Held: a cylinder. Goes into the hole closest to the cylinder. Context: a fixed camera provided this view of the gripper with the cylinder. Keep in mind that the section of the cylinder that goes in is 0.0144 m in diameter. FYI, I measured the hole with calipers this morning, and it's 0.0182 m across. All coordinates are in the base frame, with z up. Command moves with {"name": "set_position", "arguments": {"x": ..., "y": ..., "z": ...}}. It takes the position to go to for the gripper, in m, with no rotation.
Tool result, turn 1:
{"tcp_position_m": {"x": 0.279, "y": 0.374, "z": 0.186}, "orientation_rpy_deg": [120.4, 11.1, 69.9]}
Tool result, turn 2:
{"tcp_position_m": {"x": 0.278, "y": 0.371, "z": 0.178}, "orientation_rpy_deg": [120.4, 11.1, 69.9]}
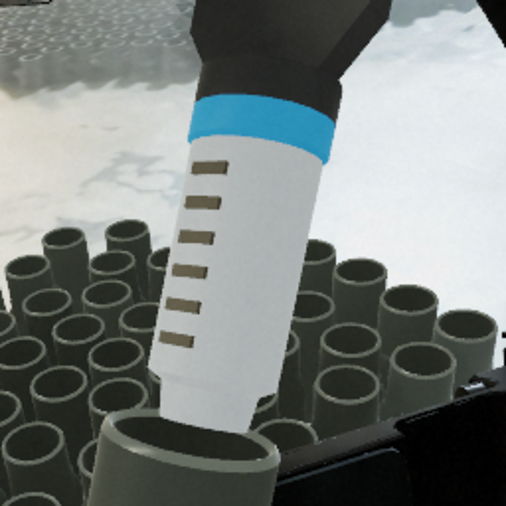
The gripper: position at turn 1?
{"x": 0.279, "y": 0.374, "z": 0.186}
